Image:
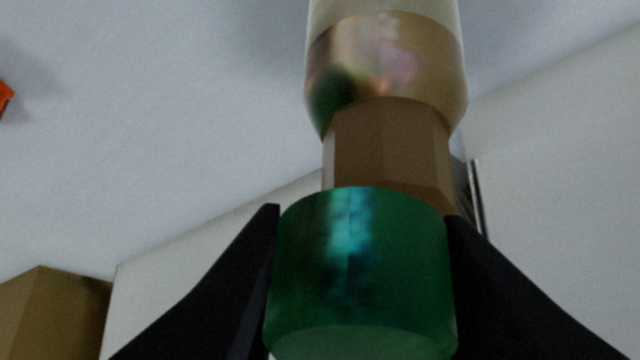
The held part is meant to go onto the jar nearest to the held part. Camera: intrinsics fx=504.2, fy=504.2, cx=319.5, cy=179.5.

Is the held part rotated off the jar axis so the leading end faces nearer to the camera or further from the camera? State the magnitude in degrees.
7° further

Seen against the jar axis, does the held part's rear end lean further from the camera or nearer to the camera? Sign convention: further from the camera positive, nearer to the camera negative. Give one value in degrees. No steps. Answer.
-7

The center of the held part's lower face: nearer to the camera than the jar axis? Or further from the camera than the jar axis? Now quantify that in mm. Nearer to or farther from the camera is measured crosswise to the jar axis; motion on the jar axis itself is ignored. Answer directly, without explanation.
3.0 mm nearer

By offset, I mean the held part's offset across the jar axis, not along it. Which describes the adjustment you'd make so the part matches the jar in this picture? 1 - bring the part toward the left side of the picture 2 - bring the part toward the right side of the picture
2

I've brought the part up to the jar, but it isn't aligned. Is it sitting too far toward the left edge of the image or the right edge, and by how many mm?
The left edge, 5.2 mm
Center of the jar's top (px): (387, 214)
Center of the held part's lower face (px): (361, 236)
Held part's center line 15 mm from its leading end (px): (361, 311)
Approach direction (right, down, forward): [0.03, -0.86, 0.51]
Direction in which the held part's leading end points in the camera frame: [0.05, -0.79, 0.61]
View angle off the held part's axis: 59°
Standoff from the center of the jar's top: 6.1 mm
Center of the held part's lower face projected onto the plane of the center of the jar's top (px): (360, 207)
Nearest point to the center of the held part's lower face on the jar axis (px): (388, 242)
